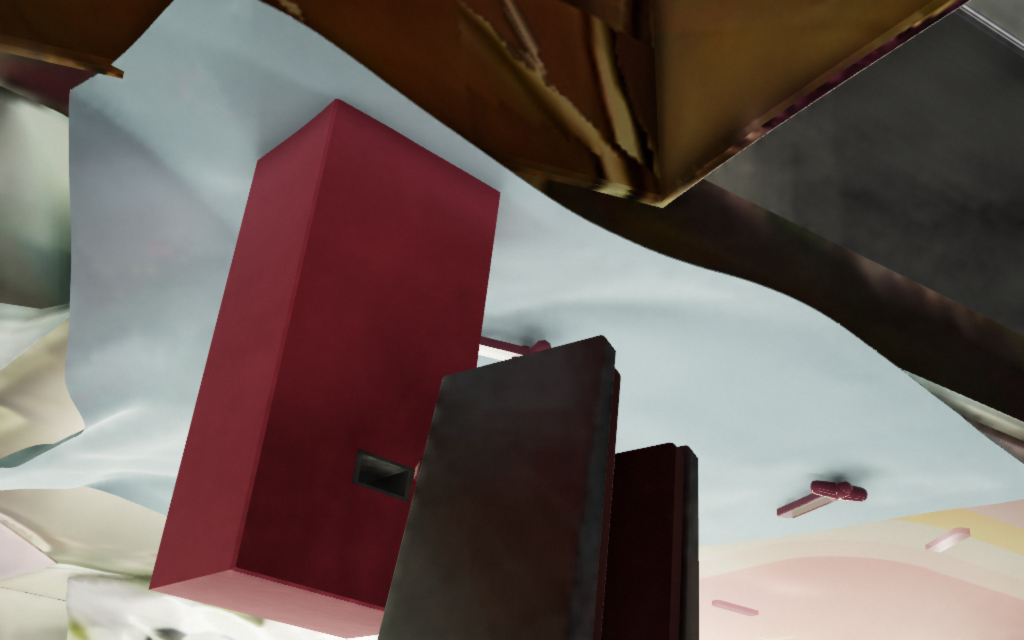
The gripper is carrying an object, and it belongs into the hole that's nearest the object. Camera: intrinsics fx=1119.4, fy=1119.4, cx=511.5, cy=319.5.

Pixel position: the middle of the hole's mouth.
[383, 475]
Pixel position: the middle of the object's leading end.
[420, 479]
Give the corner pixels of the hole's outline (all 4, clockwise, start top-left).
[362, 453], [408, 470], [404, 497], [357, 481]
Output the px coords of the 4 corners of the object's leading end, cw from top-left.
[411, 463], [432, 483], [430, 494], [409, 474]
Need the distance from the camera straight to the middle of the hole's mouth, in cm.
17.3 cm
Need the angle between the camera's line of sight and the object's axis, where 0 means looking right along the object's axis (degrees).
59°
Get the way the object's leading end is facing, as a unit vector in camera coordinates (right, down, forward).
[-0.86, 0.28, 0.42]
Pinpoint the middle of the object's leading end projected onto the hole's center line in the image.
[417, 465]
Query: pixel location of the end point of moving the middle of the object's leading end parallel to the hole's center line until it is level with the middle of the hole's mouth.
[387, 489]
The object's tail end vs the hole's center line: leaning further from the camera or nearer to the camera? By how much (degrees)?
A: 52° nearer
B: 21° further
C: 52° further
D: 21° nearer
B
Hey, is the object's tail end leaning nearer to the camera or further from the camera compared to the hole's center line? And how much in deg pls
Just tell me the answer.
further, 21°
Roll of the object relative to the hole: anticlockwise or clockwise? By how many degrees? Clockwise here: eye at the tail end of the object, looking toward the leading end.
clockwise, 11°
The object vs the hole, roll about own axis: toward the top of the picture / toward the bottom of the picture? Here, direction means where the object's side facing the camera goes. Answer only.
up
